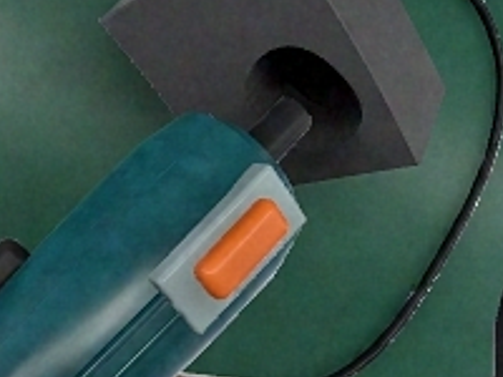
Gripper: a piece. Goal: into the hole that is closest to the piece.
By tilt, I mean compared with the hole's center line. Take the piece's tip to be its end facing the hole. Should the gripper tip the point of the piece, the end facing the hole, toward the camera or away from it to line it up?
Away from it
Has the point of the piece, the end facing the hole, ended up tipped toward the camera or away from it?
Toward the camera
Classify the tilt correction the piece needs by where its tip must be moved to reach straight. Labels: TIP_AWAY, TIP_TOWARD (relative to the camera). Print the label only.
TIP_AWAY
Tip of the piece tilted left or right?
Right
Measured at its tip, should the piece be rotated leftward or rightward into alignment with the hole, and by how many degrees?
Leftward, 10°
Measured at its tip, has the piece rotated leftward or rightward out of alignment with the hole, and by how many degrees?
Rightward, 10°
